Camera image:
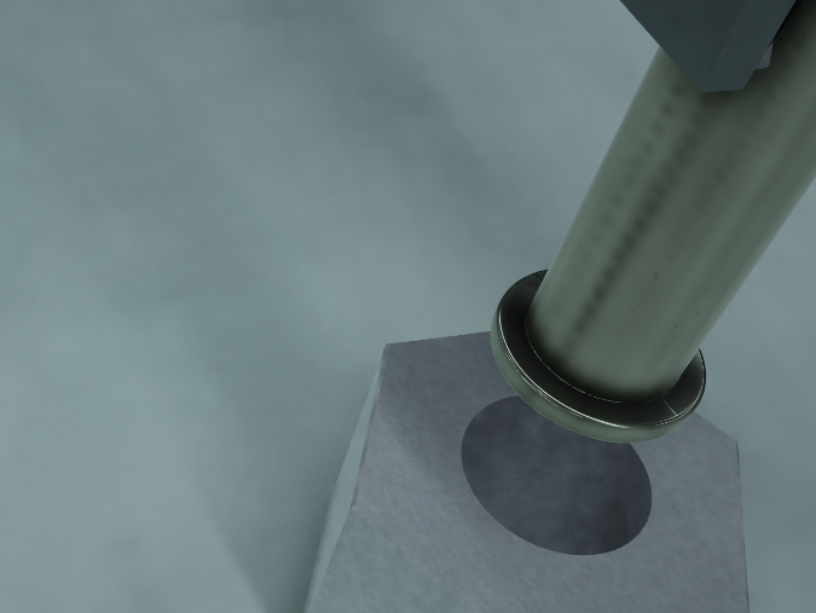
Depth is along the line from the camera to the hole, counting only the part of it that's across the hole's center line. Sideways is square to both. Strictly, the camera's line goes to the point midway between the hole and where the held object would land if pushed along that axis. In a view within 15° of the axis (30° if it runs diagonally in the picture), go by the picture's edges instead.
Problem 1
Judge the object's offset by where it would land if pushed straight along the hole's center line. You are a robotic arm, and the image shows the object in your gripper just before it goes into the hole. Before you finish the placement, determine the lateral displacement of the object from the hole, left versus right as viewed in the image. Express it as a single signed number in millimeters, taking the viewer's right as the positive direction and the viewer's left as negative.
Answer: -3.2 mm
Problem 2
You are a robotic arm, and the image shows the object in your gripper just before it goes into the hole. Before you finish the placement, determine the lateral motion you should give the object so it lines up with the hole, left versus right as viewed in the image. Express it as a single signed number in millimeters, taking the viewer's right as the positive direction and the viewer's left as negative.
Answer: +3.2 mm
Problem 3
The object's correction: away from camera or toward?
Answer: Away from the camera.
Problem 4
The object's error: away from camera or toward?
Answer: Toward the camera.
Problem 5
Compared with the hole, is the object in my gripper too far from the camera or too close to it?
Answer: It's too close to the camera.
